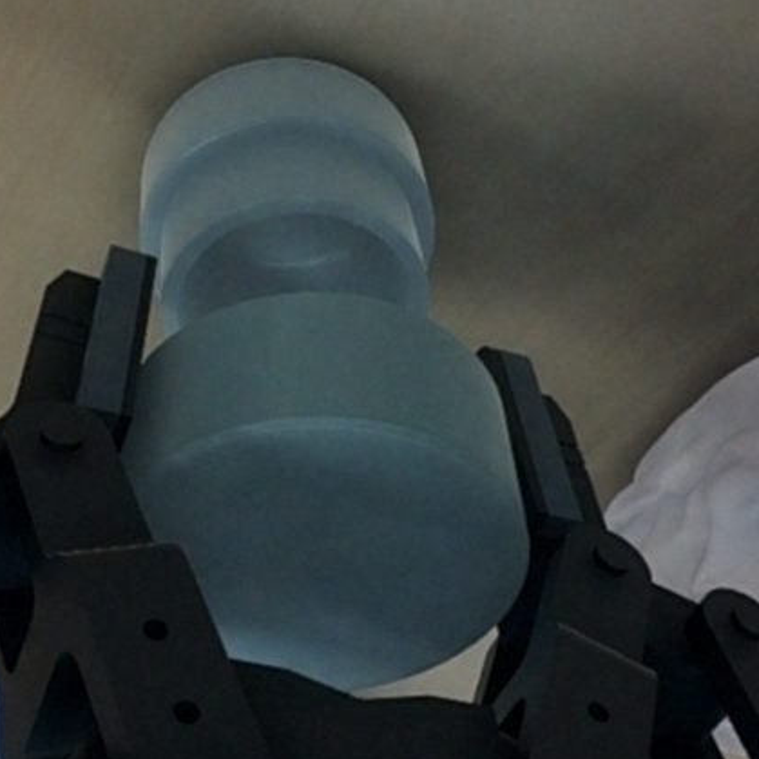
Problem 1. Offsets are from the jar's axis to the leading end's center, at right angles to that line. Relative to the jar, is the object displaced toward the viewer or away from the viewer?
Toward the viewer
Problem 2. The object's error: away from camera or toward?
Toward the camera.
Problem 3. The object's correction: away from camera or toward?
Away from the camera.
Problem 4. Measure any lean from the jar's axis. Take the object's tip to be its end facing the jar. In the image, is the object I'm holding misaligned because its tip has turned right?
Yes
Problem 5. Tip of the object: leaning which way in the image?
Right
